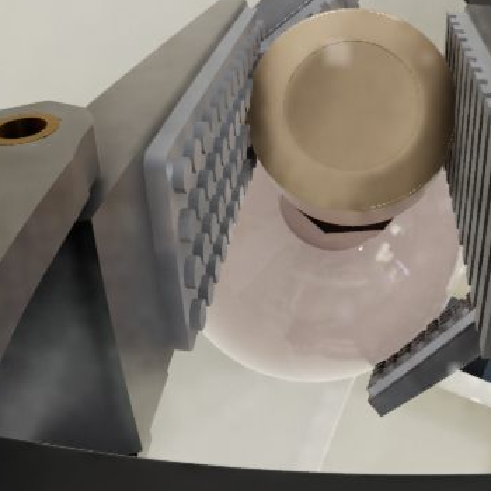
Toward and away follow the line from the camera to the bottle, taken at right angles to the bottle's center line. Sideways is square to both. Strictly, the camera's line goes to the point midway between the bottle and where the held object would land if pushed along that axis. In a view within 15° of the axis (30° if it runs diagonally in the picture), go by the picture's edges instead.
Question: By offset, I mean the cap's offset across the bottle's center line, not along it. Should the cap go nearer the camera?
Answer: Yes
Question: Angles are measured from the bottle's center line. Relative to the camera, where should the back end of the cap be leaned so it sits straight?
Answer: Away from the camera
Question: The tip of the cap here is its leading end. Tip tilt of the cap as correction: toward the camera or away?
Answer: As correction, the tip should be tilted 4° toward the camera.
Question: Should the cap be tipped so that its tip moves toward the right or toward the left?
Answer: Its tip should move toward the left.
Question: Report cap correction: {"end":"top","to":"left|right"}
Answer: {"end":"top","to":"right"}
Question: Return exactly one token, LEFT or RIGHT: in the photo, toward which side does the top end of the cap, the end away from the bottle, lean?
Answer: LEFT
